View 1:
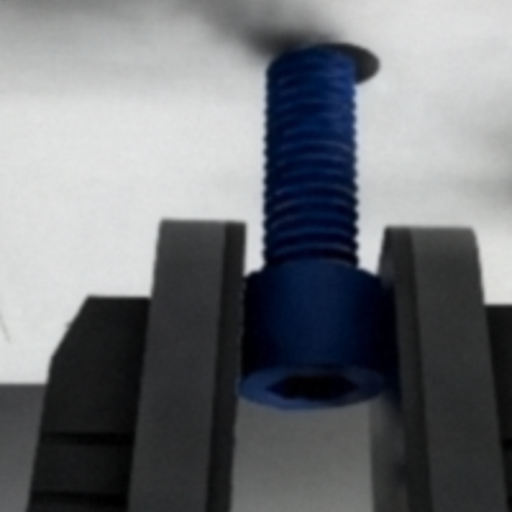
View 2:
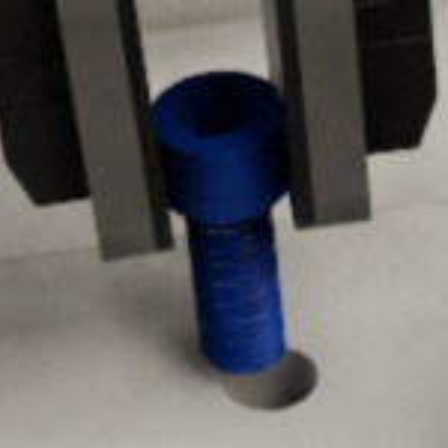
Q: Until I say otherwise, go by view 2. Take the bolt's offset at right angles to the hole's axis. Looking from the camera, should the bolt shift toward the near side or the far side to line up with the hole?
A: Near side
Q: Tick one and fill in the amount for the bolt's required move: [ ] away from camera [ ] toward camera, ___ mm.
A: Toward camera, 3 mm
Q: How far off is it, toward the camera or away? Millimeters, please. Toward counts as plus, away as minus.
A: -3 mm
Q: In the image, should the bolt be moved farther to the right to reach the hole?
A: Yes
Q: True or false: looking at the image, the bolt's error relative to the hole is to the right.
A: False
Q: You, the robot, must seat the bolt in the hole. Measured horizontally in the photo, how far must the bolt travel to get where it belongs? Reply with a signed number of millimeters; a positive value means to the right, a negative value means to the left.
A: +2 mm
